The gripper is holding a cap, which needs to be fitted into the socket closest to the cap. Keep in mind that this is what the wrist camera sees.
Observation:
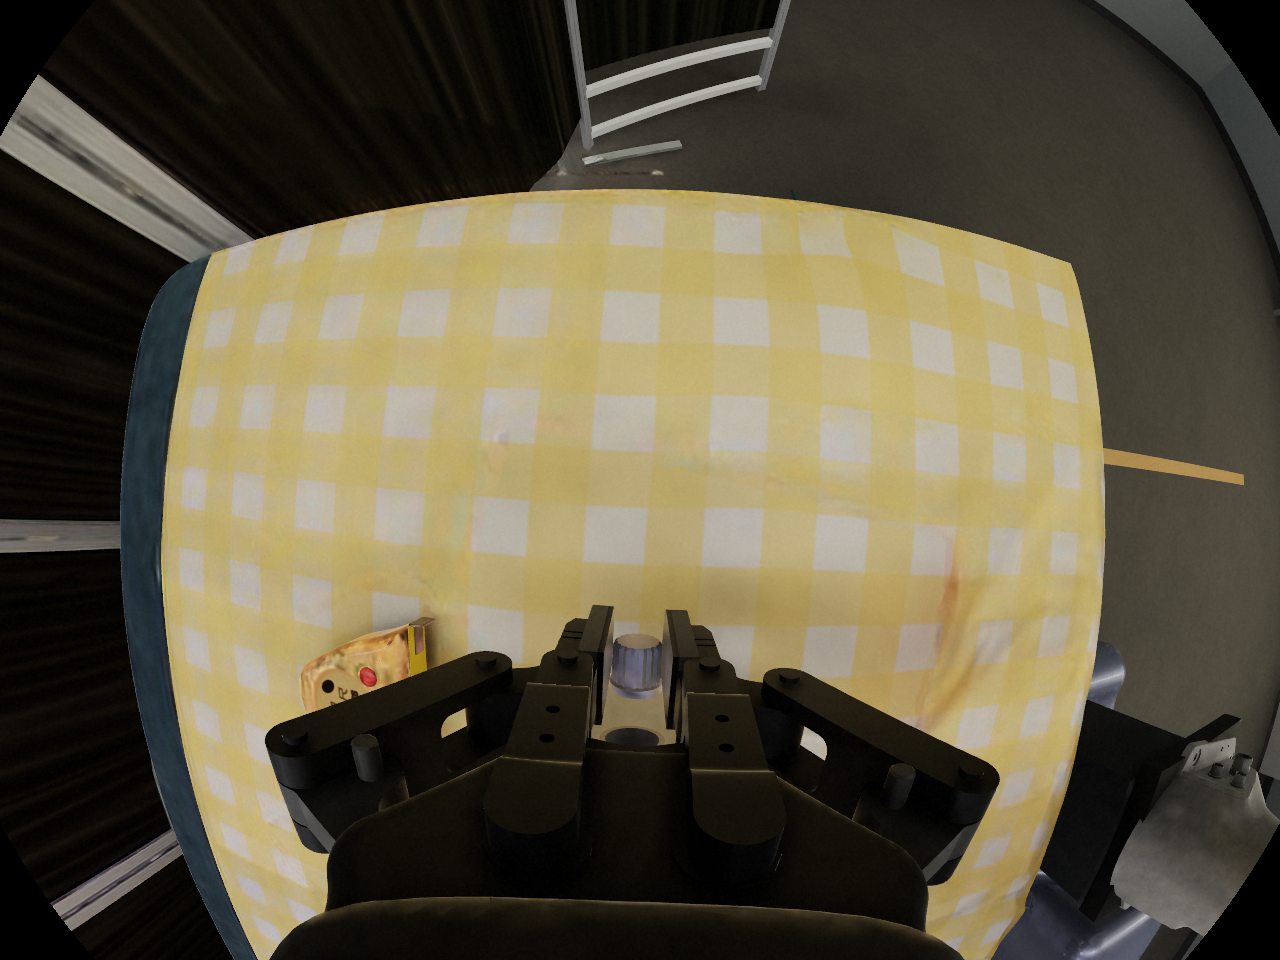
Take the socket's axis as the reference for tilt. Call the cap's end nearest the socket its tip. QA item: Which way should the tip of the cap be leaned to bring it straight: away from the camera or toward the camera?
The tip should be leaned 6.2° toward the camera.
